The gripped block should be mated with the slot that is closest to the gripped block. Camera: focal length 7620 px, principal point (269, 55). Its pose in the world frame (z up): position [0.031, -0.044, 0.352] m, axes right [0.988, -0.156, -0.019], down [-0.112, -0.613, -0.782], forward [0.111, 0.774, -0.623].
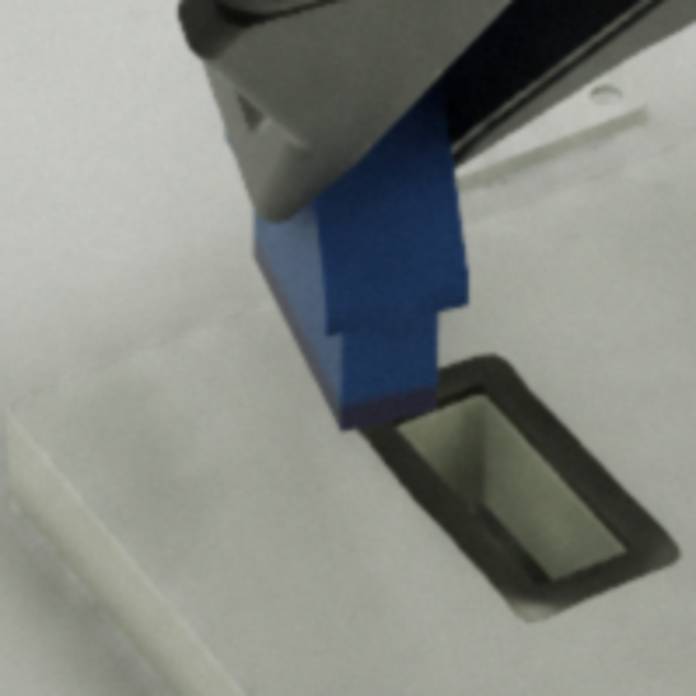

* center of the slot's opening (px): (509, 482)
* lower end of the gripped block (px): (344, 333)
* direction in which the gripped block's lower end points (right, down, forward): [0.00, 0.78, 0.62]
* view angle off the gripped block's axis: 49°
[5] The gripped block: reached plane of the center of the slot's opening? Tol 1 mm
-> no
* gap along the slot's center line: 13.3 mm
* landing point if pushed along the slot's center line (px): (346, 484)
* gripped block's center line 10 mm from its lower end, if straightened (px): (342, 215)
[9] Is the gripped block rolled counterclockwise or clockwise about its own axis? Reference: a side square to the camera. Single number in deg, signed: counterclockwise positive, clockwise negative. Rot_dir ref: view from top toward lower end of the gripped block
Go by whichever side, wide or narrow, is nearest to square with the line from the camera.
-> 19
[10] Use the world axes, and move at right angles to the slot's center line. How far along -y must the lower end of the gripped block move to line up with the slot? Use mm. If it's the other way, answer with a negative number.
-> 1.7
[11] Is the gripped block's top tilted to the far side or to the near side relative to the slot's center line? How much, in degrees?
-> 0°
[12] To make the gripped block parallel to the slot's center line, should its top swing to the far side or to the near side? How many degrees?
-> 0°
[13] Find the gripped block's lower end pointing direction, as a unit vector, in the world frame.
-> [-0.01, 0.00, -1.00]
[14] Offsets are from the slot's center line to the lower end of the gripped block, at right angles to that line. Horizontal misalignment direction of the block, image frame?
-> left
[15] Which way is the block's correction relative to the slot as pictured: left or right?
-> Right
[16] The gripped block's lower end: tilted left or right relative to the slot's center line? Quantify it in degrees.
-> left, 1°
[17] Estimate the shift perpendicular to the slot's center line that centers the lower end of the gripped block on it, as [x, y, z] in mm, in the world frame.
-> [10.7, -1.7, 0.0]
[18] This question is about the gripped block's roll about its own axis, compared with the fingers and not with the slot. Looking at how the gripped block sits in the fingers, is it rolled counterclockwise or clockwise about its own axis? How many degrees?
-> clockwise, 6°
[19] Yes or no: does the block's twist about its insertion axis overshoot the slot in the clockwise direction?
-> Yes
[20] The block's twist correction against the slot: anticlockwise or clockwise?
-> The twist correction is anticlockwise.
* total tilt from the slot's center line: 1°
